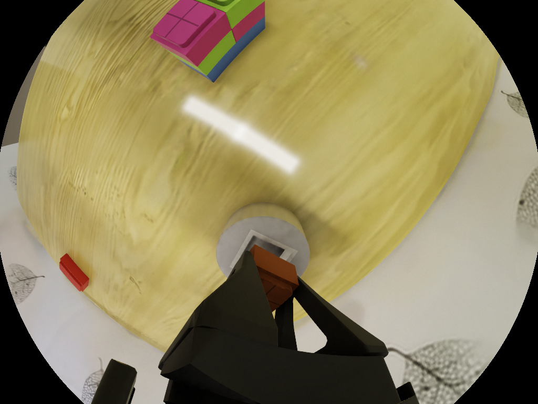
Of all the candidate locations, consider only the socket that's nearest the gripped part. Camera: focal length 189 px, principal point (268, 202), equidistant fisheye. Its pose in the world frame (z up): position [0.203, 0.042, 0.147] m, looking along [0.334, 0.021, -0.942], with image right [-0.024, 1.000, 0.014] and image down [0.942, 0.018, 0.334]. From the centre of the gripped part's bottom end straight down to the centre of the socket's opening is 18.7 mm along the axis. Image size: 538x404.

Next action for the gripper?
Turn the gripped part 6° counterclockwise, as seen from its rear end. Shift the gripped part 4.4 mm away from the camera. Then guide it straight in.
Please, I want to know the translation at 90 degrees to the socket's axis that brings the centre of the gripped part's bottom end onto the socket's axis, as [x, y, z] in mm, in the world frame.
[4.4, 0.1, 0.0]
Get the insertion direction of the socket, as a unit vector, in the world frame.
[0.00, 0.00, -1.00]
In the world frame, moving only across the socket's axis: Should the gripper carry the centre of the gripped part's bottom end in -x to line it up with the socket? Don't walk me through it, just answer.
no
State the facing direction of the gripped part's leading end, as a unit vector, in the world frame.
[-0.01, -0.01, -1.00]
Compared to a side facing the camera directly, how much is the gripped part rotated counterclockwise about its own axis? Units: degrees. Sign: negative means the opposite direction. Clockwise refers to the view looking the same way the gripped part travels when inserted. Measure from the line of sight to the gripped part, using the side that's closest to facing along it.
-33
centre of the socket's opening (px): (262, 259)
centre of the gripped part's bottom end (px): (262, 271)
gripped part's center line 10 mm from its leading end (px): (262, 281)
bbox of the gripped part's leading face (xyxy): [230, 244, 295, 292]
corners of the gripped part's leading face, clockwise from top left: (254, 244), (295, 265), (268, 292), (230, 275)
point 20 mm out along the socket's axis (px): (262, 277)
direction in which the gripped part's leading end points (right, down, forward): [-0.03, -0.34, 0.94]
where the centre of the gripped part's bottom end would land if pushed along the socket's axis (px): (262, 255)
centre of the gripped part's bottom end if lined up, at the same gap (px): (262, 276)
